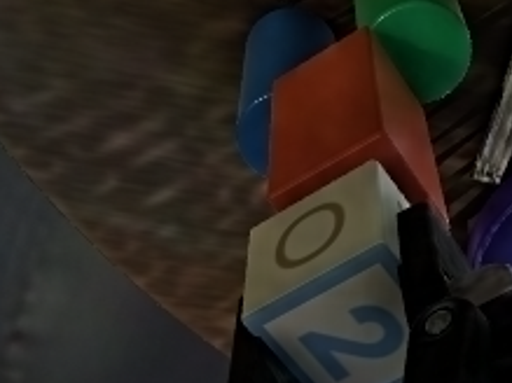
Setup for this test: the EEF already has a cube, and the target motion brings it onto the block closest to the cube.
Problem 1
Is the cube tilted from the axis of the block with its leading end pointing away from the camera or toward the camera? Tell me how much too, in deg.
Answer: 0°

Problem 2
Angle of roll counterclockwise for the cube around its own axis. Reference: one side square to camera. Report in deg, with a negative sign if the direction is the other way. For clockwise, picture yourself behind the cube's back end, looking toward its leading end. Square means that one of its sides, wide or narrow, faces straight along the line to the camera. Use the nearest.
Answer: +30

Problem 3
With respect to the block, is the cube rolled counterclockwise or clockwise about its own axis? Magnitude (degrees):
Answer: 1° counterclockwise

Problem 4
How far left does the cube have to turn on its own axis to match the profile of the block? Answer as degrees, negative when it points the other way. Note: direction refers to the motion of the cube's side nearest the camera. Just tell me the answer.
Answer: -1

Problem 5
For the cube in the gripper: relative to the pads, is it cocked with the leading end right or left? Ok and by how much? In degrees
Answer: 0°

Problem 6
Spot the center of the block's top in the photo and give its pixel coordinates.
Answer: x=359, y=214

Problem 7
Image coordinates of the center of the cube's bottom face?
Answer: x=351, y=244

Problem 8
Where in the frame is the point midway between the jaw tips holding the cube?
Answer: x=357, y=283

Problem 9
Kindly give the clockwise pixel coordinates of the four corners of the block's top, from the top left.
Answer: x=263, y=198, x=383, y=129, x=453, y=230, x=339, y=291

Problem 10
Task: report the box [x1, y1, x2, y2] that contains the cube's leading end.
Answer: [247, 154, 452, 325]

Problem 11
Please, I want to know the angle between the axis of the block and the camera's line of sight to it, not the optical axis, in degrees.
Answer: 32

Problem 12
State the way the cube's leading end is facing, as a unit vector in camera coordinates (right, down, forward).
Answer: [-0.05, -0.56, 0.82]

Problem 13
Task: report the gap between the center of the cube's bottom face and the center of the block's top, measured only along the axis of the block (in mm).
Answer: 11

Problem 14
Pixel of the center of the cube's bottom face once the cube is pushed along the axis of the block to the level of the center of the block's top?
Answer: x=349, y=215
